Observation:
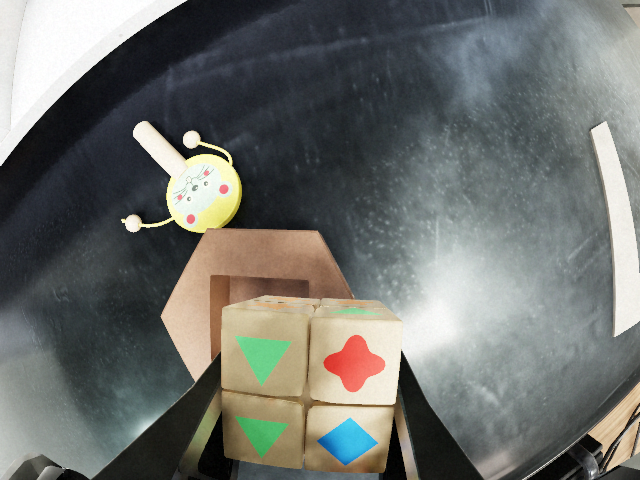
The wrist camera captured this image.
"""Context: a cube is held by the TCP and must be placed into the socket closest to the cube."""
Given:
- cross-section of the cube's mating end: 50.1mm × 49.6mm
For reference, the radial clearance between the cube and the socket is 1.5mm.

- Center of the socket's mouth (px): (256, 328)
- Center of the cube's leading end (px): (318, 354)
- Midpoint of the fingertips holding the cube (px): (316, 342)
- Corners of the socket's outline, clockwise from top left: (210, 274), (309, 279), (306, 380), (211, 369)
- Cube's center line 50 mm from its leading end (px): (305, 403)
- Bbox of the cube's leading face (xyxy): [261, 293, 380, 407]
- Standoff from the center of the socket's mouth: 23 mm
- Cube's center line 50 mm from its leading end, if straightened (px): (305, 409)
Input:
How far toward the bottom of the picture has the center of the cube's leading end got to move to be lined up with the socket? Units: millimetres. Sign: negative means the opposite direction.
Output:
-5
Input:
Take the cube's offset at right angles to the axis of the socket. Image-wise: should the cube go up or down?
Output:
Up
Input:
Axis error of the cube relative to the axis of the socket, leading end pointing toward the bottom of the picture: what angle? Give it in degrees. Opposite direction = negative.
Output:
+2.3
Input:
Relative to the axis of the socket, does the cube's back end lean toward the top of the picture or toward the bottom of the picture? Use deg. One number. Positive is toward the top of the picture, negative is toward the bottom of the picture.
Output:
+2.3
